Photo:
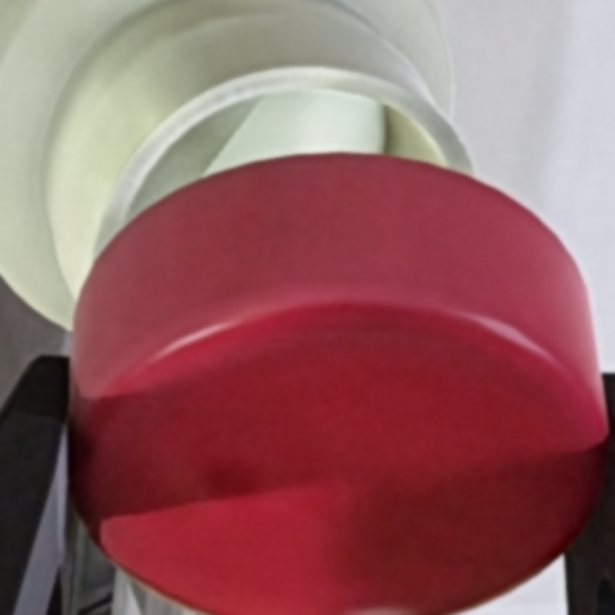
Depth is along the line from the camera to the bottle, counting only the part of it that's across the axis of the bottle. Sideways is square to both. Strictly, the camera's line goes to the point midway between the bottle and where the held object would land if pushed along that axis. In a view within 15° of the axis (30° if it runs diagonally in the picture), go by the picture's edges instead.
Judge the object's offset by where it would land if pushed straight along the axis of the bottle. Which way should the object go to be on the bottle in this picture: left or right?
right
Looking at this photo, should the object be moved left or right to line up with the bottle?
It should be moved right.
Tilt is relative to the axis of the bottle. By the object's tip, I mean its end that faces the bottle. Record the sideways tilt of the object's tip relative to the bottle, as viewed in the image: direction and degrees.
Right, 21.6°
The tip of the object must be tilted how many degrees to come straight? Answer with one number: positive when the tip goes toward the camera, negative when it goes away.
-7.5°
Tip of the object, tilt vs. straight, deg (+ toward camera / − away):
7.5°
